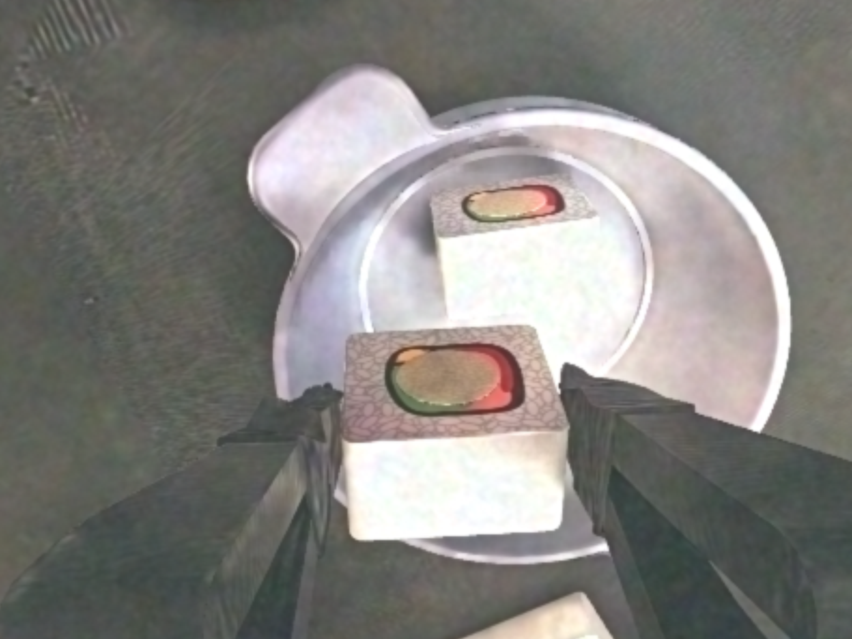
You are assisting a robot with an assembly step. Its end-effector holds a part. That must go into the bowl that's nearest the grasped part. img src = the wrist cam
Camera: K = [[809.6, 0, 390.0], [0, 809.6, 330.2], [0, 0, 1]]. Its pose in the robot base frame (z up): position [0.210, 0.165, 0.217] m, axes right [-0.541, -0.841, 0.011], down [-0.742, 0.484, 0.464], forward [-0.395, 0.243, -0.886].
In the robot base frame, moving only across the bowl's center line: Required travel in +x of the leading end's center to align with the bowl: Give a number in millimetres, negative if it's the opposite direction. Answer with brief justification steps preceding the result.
Move right ≈ 22.6 mm, along [-0.33, -0.94, 0.00]
Move away from the camera ≈ 7.5 mm, along [-0.94, 0.33, 0.00]
x: 22.6 × -0.33 + 7.5 × -0.94 = -14.5 mm
Answer: -14.5

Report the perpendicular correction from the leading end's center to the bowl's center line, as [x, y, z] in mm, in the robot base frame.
[-14.5, -18.9, 0.0]

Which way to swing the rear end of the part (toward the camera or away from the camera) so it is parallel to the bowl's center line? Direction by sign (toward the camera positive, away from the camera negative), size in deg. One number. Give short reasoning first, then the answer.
Leading end at [431, 369]
50 mm back along its center line: [453, 517]
If it were straight, that would be at [447, 514]
The difference has a component of 4.7 px away from the camera
At about 4.49 px/mm, that's 4.7 / 4.49 = 1.0 mm
Its rear end leans asin(1.0 / 50) = 1° that way, so its leading end points toward the camera
Answer: 1

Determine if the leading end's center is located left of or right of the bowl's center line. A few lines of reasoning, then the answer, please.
Leading end at [431, 369], bowl at [532, 372]
Gap along the axis ≈ 1.6 mm
Pushed straight in, it lands at [430, 365]
Its miss has a component of 98.3 px left
Scale that way ≈ 4.34 px/mm
Offset = 98.3 / 4.34 = 22.6 mm
Answer: left

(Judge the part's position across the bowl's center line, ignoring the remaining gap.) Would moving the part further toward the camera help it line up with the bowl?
No

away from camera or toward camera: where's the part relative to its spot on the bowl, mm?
toward camera, 7.5 mm

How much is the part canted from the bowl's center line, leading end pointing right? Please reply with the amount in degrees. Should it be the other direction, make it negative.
-1

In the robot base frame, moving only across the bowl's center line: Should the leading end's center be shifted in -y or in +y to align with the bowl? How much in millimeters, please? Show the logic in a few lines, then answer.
Move right ≈ 22.6 mm, along [-0.33, -0.94, 0.00]
Move away from the camera ≈ 7.5 mm, along [-0.94, 0.33, 0.00]
y: 22.6 × -0.94 + 7.5 × 0.33 = -18.8 mm
Answer: -y, 18.8 mm
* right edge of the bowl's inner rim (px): [784, 319]
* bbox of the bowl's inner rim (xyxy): [289, 126, 778, 556]
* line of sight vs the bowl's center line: 32°
